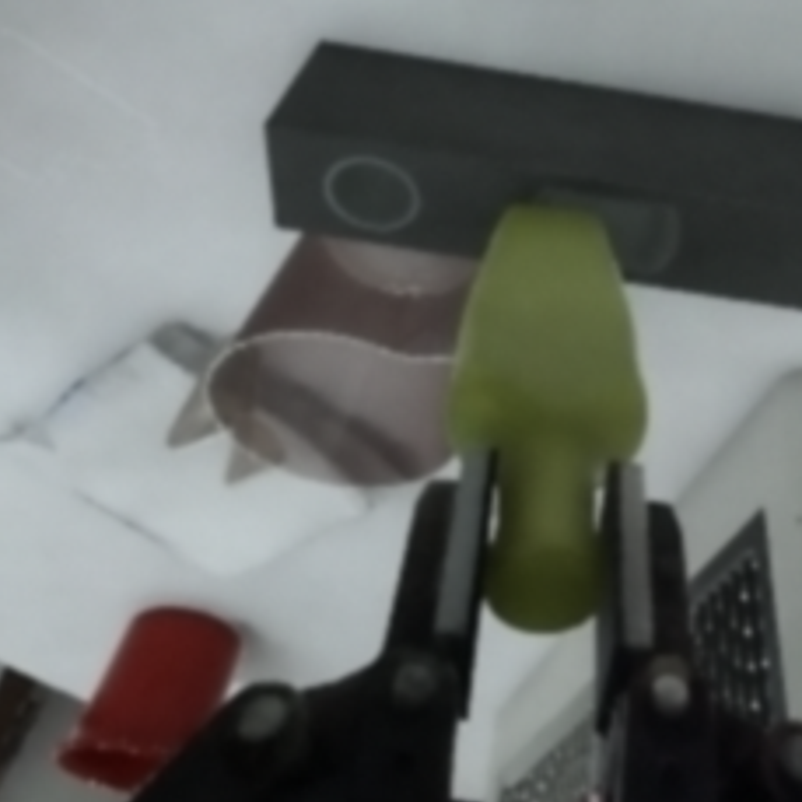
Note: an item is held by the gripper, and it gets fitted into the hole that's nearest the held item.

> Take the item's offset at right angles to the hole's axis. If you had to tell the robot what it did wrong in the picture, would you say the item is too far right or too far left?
I'd say it's too far left.
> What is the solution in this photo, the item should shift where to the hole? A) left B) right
B
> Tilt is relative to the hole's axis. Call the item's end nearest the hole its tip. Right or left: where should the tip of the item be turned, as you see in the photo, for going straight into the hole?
right
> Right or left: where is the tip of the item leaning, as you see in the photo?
left
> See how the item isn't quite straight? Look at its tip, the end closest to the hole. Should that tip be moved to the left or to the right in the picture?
Right
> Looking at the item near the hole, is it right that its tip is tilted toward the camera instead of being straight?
No
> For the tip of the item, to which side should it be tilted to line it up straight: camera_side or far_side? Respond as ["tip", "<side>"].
["tip", "camera_side"]
